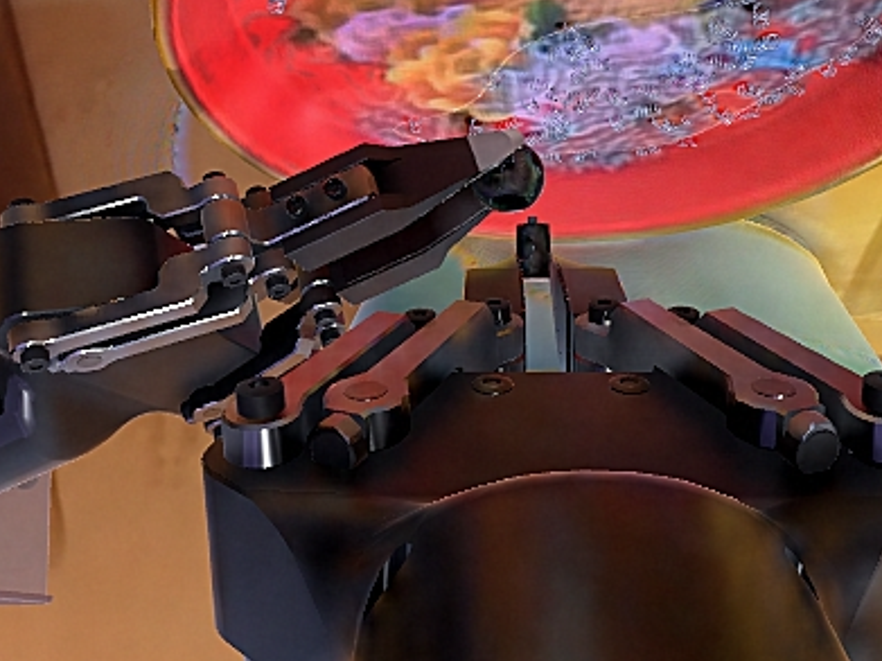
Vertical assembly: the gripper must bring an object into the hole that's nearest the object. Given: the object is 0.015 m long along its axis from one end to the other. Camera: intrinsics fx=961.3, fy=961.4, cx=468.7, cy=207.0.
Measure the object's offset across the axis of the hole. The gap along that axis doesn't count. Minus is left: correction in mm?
-5.7 mm
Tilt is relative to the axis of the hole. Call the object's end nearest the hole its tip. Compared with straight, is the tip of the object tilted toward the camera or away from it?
The tip is tilted 16° toward the camera.
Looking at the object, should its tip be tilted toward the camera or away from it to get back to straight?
away
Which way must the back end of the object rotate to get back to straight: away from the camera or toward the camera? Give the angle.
Toward the camera, 16°
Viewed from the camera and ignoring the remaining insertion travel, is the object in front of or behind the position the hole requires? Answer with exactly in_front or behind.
behind
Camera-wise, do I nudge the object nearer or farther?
nearer
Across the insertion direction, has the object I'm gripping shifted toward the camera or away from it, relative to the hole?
It has shifted away from the camera.
